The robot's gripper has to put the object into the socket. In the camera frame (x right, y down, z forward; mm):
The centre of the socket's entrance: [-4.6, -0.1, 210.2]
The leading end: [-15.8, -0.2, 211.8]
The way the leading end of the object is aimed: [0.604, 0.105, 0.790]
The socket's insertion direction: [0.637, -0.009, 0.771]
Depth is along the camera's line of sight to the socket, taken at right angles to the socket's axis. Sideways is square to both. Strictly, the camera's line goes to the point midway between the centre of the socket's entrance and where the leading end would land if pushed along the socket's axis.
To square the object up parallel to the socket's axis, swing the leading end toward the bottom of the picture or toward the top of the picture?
Up
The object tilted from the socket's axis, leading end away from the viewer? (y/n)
Yes
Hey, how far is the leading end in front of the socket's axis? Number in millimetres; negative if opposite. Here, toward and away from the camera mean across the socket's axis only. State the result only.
-9.7
